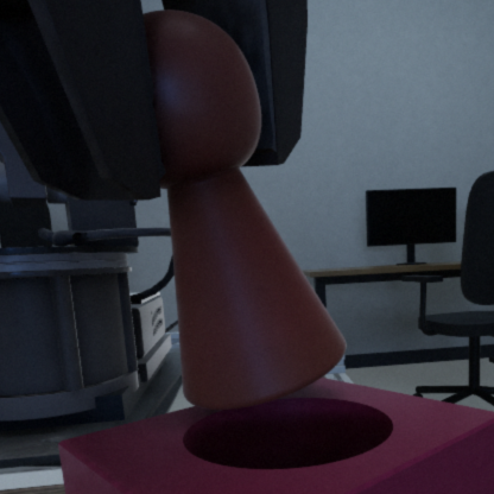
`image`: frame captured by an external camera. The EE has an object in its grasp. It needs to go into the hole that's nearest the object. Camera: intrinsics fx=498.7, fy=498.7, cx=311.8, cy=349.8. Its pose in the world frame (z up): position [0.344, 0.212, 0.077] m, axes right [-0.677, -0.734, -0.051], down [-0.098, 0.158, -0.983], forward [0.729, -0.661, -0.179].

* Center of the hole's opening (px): [288, 426]
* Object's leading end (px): [266, 368]
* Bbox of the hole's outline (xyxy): [182, 397, 392, 468]
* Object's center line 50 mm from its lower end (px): [191, 144]
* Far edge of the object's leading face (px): [263, 342]
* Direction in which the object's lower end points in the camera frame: [0.26, 0.90, 0.35]
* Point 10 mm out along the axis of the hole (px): [285, 377]
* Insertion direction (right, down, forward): [0.05, 0.98, 0.18]
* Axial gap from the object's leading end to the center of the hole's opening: 7.8 mm
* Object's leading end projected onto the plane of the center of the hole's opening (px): [268, 400]

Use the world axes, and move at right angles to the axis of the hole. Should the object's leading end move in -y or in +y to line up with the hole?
+y

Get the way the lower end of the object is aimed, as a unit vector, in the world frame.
[-0.01, -0.28, -0.96]

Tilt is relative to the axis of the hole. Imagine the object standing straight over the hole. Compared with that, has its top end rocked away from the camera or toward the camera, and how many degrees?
Toward the camera, 10 degrees.

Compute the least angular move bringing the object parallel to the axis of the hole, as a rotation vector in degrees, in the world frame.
[16, -1, 0]

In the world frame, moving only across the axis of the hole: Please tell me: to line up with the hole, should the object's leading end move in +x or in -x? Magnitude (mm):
-x, 18.2 mm

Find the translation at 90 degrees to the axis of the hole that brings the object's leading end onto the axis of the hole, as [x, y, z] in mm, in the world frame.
[-18.2, 9.0, 0.0]

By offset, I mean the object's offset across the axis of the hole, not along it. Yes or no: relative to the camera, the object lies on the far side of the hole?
Yes

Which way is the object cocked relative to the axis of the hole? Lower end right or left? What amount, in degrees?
Right, 13°
